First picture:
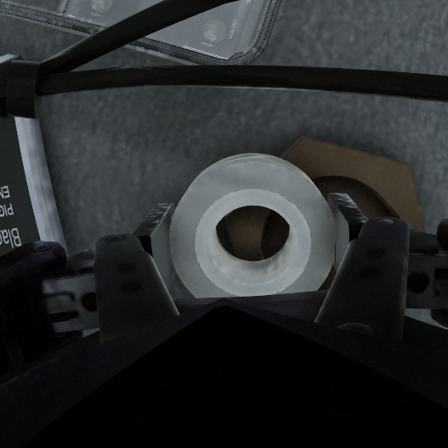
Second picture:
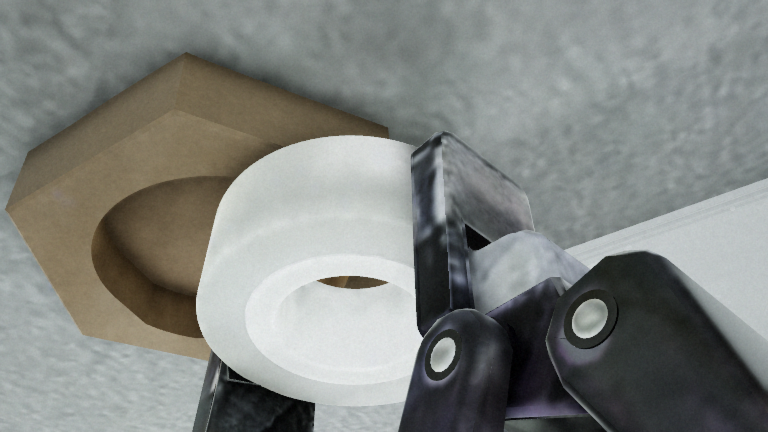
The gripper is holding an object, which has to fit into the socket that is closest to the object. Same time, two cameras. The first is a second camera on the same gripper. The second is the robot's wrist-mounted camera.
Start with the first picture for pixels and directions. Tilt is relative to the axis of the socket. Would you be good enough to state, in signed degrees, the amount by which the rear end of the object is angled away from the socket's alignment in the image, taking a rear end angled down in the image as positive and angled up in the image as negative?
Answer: +5°

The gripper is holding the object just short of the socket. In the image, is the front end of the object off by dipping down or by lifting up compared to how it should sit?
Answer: up

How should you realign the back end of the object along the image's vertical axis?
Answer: Tilt it up

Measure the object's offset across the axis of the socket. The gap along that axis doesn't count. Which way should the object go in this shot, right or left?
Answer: It should go right.

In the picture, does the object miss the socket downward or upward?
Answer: It misses upward in the picture.

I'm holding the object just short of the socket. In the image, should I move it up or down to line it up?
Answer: down
